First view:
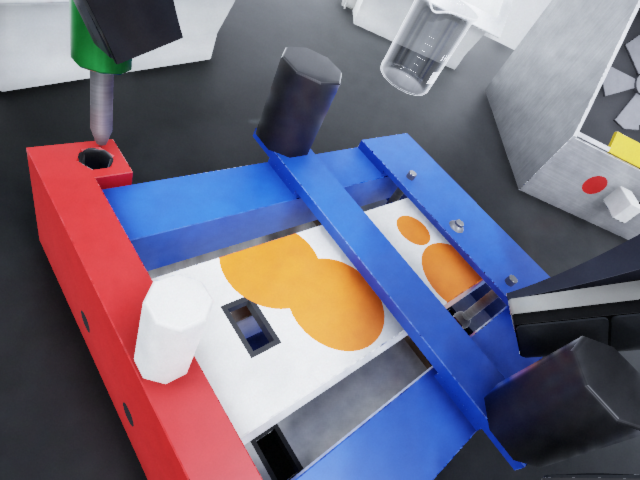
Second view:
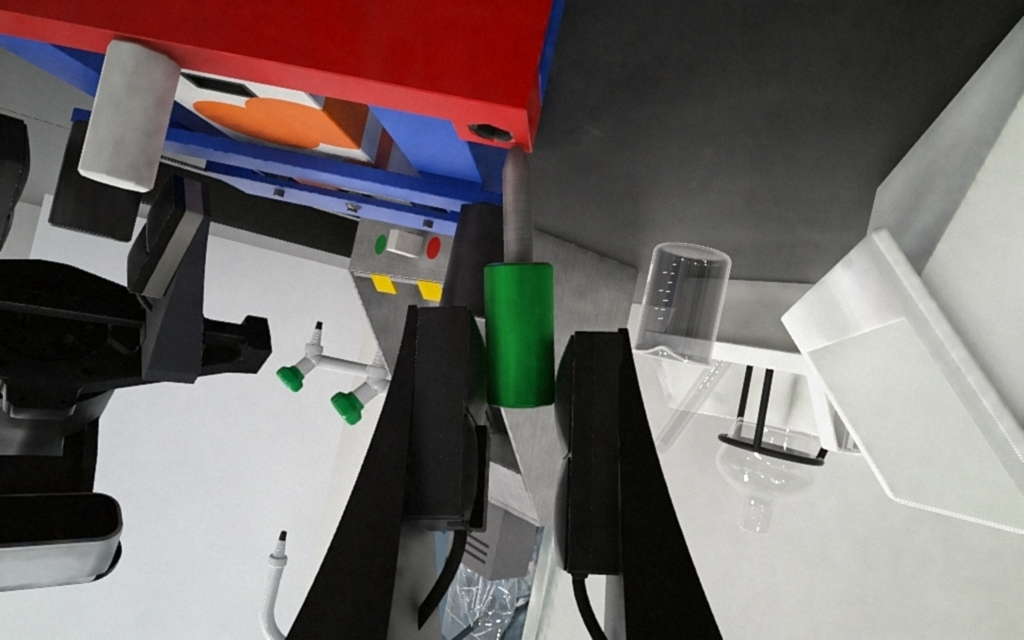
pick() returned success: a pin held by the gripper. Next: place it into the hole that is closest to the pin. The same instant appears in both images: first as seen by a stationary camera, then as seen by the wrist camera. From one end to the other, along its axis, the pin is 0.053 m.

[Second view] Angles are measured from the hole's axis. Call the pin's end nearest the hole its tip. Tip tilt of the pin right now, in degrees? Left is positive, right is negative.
+14°
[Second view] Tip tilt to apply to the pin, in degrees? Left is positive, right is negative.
-14°
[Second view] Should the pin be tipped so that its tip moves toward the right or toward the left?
Its tip should move toward the right.
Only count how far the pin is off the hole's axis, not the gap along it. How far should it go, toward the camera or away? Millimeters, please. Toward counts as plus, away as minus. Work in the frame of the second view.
+2.5 mm
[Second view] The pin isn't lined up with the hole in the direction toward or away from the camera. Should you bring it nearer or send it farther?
Nearer
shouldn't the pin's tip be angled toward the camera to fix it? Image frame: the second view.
no
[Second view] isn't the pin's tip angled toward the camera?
yes
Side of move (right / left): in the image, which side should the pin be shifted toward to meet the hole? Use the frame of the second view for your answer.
Left
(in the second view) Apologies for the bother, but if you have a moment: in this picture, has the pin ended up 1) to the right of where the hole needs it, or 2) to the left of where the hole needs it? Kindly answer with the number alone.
1
